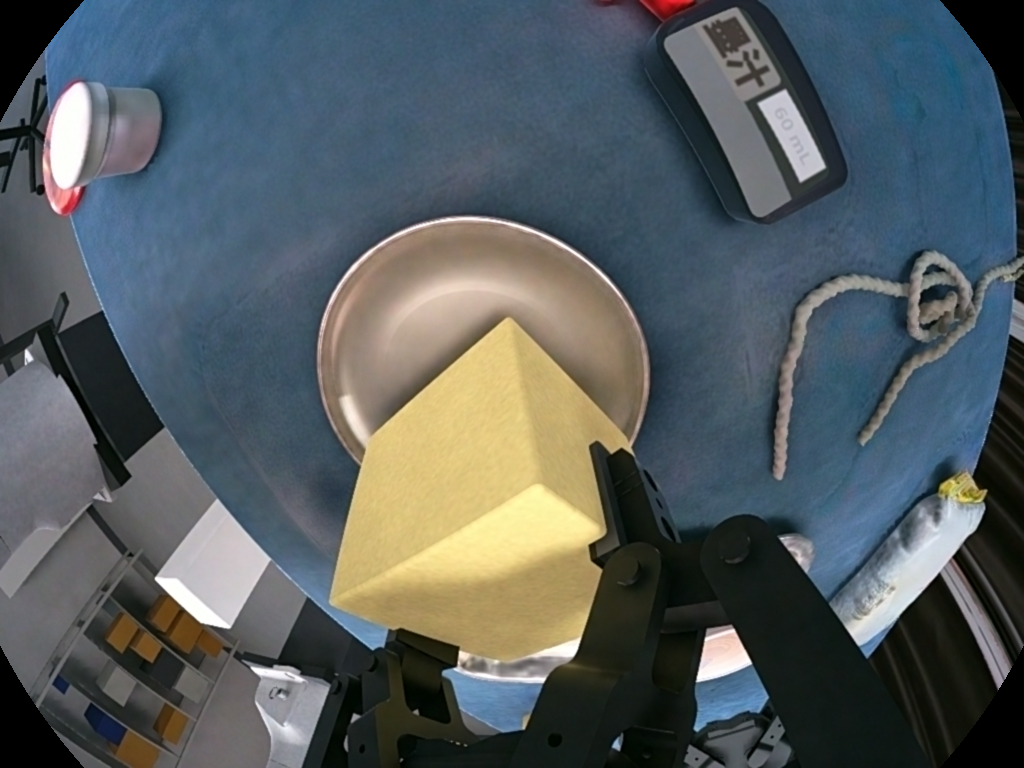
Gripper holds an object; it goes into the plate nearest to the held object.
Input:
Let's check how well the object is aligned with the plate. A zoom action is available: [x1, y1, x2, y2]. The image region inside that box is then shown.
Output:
[170, 80, 740, 650]
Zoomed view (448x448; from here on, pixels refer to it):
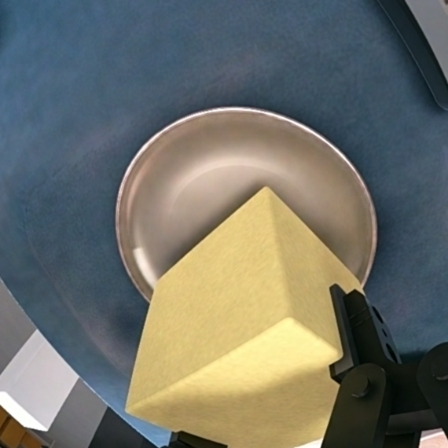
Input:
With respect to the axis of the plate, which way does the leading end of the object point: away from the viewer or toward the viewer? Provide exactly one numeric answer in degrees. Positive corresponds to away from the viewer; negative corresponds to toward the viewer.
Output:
-4
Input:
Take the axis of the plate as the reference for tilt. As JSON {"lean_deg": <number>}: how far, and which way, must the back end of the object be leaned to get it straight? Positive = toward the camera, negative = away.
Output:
{"lean_deg": 4}
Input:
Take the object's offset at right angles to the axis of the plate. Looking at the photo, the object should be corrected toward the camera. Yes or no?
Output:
Yes
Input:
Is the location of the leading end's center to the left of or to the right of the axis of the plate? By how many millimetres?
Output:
right, 14 mm
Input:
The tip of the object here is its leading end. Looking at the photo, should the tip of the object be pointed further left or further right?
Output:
It should be pointed further right.
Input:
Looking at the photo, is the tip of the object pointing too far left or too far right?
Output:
It's pointing too far left.
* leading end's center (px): (259, 282)
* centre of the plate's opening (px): (237, 252)
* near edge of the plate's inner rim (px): (271, 116)
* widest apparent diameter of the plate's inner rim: 256 px
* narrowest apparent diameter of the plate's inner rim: 229 px
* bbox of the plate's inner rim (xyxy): [118, 112, 372, 346]
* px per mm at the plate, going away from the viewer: 1.7
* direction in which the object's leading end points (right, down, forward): [-0.08, -0.55, 0.83]
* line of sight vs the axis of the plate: 32°
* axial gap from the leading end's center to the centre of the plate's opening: 11 mm
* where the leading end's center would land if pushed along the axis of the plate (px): (262, 269)
